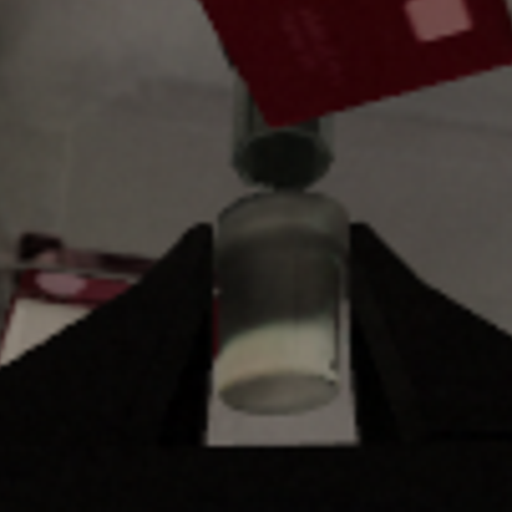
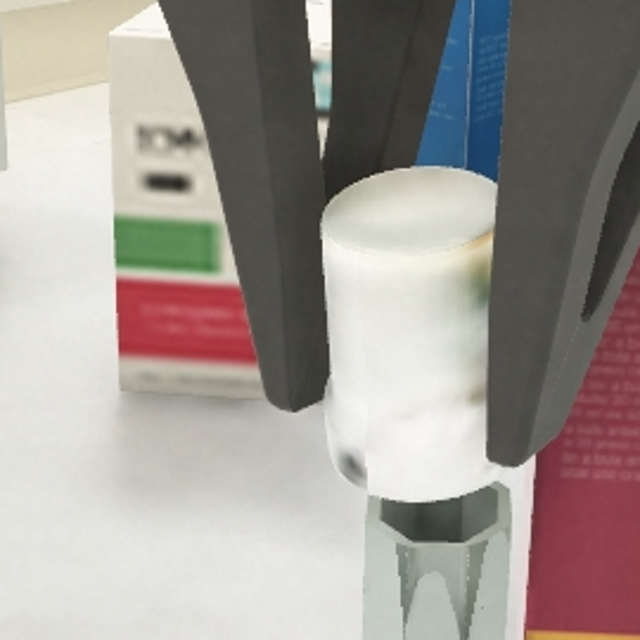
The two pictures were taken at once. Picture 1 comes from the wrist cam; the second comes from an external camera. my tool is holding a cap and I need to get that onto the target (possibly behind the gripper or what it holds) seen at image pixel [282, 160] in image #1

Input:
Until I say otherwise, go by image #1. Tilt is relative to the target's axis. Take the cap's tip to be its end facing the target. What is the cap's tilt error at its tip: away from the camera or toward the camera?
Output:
The tip is off by 11° toward the camera.

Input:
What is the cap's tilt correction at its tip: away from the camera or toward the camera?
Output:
The tip needs 11° away from the camera.

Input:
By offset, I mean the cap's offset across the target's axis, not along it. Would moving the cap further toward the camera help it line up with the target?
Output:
Yes

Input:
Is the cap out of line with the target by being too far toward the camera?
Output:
No

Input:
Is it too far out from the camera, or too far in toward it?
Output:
Too far out from the camera, 2.8 mm.
